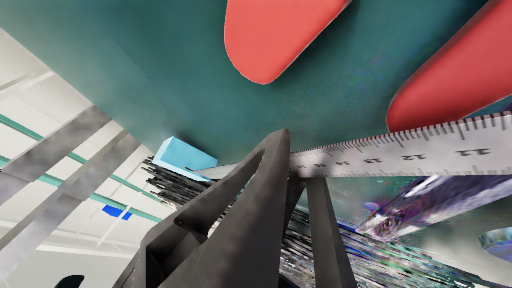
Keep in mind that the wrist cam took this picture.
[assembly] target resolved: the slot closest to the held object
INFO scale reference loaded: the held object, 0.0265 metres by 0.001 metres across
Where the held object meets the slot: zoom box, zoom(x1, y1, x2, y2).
zoom(160, 130, 260, 230)
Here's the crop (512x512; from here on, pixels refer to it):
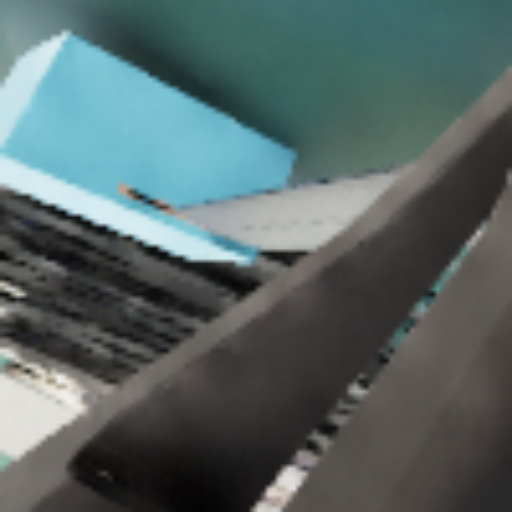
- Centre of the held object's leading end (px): (212, 229)
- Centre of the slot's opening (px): (176, 212)
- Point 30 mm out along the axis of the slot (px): (229, 210)

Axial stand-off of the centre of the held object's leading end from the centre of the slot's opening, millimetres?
Hard to tell from this far: probably 0 to 19 mm. A closer look would help.
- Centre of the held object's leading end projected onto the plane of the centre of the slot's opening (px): (205, 230)

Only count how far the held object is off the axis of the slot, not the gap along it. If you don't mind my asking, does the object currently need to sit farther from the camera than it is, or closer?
closer

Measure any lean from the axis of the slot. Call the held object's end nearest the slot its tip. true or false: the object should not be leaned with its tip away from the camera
true

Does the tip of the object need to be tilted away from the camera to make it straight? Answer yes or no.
no

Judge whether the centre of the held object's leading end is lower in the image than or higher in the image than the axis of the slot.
Lower

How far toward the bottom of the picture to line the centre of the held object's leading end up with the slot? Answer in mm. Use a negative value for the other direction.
-5
